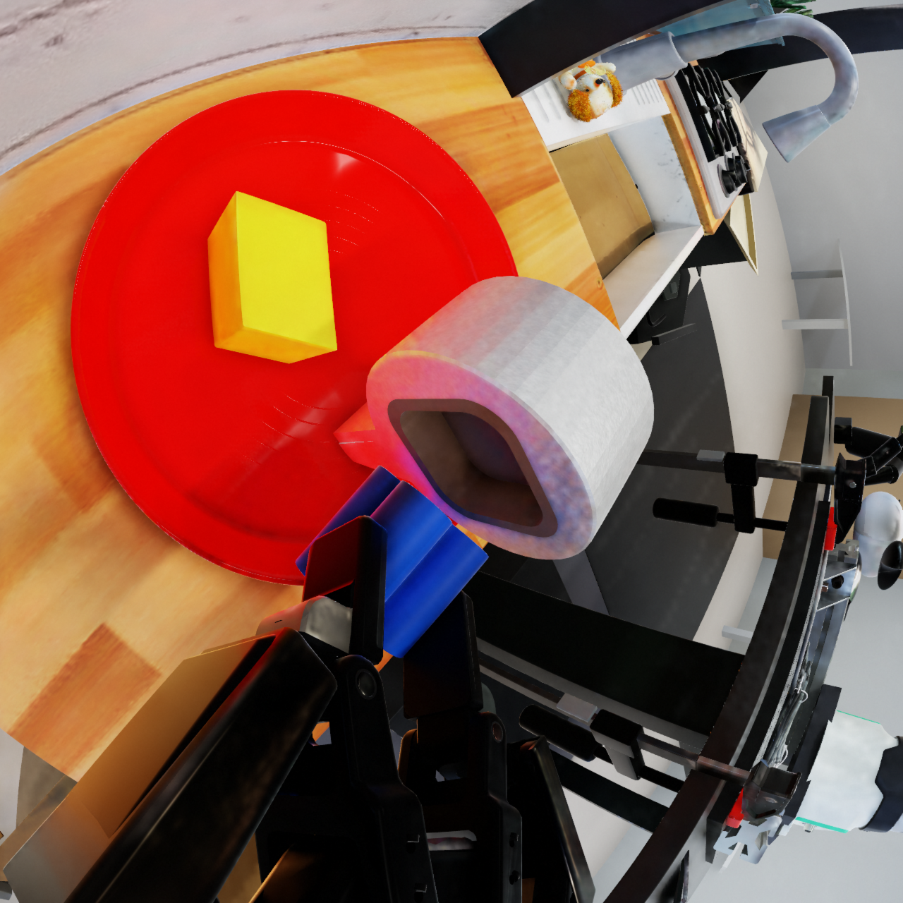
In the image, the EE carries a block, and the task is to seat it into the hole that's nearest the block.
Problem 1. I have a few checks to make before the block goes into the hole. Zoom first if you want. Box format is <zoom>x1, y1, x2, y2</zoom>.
<zoom>350, 370, 610, 630</zoom>
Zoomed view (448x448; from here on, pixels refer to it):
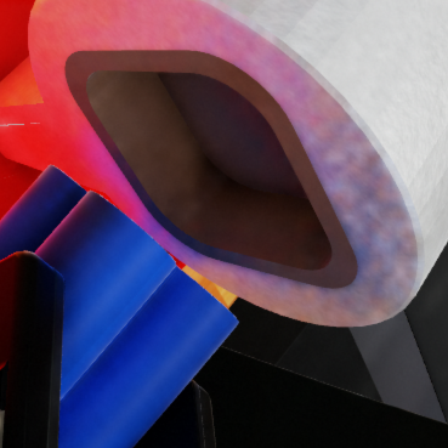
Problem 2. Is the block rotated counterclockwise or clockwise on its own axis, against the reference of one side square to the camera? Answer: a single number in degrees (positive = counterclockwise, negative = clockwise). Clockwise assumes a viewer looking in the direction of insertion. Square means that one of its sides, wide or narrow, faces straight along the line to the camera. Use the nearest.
-33
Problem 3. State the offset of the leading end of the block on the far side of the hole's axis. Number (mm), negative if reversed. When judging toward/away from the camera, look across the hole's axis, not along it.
21.0
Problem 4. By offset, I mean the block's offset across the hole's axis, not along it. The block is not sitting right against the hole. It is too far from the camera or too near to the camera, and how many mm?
Too far from the camera, by 21.0 mm.
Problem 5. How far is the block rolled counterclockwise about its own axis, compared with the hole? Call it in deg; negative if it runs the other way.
4
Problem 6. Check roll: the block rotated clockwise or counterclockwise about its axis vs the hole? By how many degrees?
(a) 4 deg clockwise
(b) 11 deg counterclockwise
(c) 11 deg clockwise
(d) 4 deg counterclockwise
d
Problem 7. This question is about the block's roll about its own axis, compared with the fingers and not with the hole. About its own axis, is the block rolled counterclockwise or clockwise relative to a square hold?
Counterclockwise
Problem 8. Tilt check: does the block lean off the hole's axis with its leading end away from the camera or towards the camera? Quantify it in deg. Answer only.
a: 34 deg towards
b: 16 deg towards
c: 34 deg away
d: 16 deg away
b
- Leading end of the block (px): (142, 242)
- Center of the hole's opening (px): (204, 172)
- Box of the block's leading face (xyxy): [37, 154, 257, 336]
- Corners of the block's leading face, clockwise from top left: (37, 154), (122, 208), (257, 336), (156, 266)
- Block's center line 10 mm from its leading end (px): (104, 286)
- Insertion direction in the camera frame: [0.60, -0.66, 0.46]
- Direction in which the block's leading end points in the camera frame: [0.64, -0.74, 0.20]
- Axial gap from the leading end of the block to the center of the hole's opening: 7.4 mm
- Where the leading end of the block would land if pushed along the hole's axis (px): (168, 212)
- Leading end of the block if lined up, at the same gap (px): (175, 206)
